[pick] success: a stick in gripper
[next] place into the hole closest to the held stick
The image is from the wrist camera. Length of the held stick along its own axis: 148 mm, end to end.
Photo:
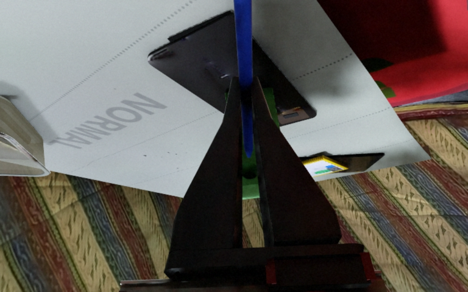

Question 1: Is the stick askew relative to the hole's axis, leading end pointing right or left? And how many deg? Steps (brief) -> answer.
Leading end at (249, 157)
50 mm back along its center line: (247, 113)
If it were straight, that would be at (249, 125)
The difference has a component of 2.1 px left
At about 1.93 px/mm, that's 2.1 / 1.93 = 1.1 mm
Its rear end leans asin(1.1 / 50) = 1° that way, so its leading end points right
So: 1° right
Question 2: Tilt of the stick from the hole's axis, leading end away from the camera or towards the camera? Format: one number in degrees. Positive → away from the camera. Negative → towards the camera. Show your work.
Leading end at (249, 157)
50 mm back along its center line: (247, 113)
If it were straight, that would be at (249, 125)
The difference has a component of 11.7 px away from the camera
At about 1.73 px/mm, that's 11.7 / 1.73 = 6.8 mm
Its rear end leans asin(6.8 / 50) = 8° that way, so its leading end points towards the camera
So: -8
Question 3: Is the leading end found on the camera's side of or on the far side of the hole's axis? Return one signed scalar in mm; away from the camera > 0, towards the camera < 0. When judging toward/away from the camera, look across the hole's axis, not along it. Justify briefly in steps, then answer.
Leading end at (249, 157), hole at (249, 170)
Gap along the axis ≈ 3.6 mm
Pushed straight in, it lands at (249, 158)
Its miss has a component of 11.9 px away from the camera
Scale that way ≈ 1.42 px/mm
Offset = 11.9 / 1.42 = 8.4 mm
So: 8.4
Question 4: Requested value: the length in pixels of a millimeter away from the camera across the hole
1.4
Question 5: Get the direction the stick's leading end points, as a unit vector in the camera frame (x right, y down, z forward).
[0.06, 0.49, 0.87]
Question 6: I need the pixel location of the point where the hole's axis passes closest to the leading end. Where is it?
(249, 169)
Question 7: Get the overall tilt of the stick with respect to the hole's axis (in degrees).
8
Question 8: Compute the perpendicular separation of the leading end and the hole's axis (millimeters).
8.4
